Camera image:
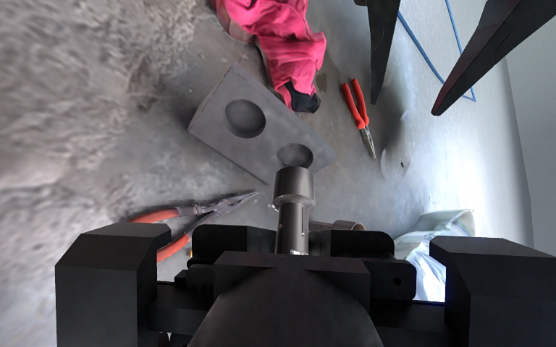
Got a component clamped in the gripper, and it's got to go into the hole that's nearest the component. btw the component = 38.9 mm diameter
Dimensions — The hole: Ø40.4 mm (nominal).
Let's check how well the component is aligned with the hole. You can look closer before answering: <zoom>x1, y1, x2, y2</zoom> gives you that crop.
<zoom>190, 90, 380, 280</zoom>
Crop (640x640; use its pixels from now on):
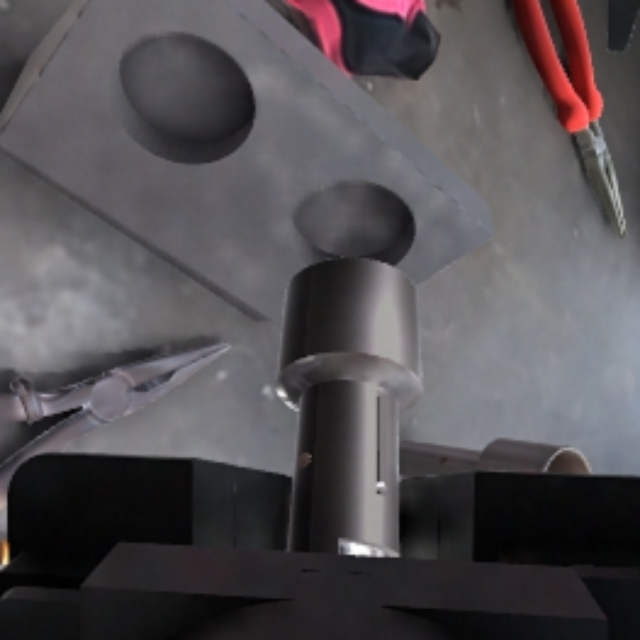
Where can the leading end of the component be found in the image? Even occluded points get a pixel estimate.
(351, 298)
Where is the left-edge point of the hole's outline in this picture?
(287, 231)
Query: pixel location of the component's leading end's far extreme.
(350, 334)
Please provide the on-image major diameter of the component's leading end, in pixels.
133 px
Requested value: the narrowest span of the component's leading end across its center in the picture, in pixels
79 px
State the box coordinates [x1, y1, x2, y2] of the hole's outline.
[287, 180, 415, 278]
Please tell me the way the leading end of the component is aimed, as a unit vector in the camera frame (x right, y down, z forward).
[0.07, -0.79, 0.61]
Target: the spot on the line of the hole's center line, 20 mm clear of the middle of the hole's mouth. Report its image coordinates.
(349, 275)
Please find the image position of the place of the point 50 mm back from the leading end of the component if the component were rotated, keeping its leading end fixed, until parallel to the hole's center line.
(347, 447)
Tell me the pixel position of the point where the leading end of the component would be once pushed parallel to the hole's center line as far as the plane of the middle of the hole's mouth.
(352, 242)
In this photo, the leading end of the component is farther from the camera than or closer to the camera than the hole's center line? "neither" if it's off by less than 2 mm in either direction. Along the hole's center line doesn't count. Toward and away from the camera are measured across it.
farther
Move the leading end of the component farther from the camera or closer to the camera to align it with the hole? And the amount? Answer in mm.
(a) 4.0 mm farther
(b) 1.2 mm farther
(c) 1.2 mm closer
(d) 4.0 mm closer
d
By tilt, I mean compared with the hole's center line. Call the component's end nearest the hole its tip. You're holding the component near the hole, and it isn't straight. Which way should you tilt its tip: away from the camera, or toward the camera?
away
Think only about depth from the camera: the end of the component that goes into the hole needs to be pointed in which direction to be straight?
Away from the camera
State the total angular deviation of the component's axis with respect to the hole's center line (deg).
8 degrees
